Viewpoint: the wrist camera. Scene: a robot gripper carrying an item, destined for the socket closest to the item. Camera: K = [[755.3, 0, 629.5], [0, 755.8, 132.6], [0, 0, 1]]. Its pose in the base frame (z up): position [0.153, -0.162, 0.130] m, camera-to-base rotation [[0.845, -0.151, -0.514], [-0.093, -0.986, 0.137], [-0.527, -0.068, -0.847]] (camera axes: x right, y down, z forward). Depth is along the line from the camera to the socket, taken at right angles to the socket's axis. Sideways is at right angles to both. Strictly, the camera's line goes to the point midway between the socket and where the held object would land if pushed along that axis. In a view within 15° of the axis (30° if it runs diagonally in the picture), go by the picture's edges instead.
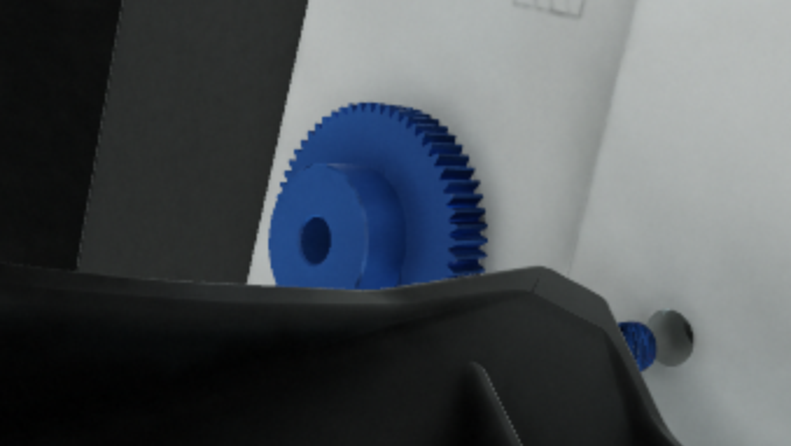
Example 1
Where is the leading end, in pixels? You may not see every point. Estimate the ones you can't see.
[634, 346]

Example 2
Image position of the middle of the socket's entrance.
[668, 337]

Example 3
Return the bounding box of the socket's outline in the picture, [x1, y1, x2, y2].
[644, 309, 692, 366]

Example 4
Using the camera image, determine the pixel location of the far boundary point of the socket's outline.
[646, 345]

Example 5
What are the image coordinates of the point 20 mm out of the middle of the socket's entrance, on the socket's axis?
[599, 360]

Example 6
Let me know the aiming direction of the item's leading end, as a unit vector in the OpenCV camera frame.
[0.47, 0.14, 0.87]

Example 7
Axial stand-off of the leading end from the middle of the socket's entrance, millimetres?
5 mm

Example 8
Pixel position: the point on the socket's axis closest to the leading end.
[653, 343]

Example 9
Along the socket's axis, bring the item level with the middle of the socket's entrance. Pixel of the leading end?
[650, 341]

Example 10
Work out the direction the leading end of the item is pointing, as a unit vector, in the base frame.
[-0.07, -0.06, -1.00]

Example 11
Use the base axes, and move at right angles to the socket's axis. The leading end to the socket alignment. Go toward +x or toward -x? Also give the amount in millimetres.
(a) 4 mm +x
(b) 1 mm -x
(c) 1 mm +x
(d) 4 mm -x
a

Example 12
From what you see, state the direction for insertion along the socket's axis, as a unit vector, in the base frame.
[0.00, 0.00, -1.00]

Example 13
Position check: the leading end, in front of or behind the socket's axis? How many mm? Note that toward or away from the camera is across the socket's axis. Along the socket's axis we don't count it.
4 mm behind

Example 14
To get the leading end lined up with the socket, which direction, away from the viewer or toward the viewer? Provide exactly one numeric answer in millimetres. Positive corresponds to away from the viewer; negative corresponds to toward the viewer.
-4

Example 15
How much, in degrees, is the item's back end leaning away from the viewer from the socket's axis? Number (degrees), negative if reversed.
-4.7
